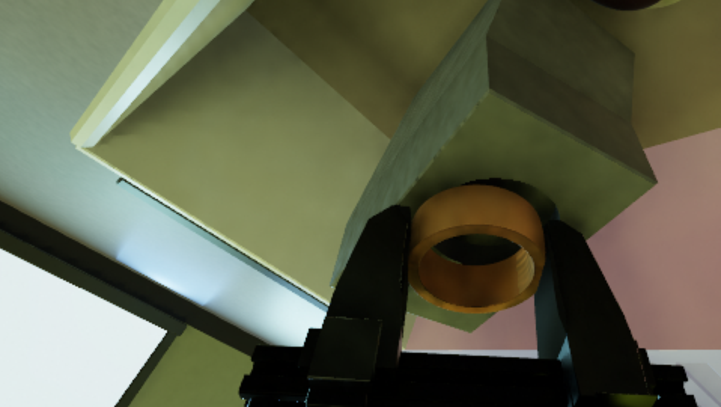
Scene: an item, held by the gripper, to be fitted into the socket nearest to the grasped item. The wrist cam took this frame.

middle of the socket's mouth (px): (492, 226)
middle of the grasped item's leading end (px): (476, 231)
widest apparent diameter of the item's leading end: 131 px
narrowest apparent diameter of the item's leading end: 88 px
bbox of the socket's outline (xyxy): [425, 178, 560, 267]
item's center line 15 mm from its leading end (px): (476, 273)
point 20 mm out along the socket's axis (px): (495, 284)
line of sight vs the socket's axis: 50°
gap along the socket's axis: 1.9 mm
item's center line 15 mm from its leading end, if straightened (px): (476, 274)
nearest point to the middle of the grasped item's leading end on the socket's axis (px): (492, 231)
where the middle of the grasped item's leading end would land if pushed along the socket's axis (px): (476, 226)
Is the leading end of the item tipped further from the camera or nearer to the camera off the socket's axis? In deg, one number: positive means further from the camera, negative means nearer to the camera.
+2
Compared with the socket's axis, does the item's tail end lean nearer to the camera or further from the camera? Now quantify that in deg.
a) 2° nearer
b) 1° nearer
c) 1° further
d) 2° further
a
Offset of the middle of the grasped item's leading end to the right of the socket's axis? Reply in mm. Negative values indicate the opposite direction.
-5.1
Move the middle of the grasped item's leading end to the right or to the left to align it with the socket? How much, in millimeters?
right, 5.1 mm
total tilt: 2°
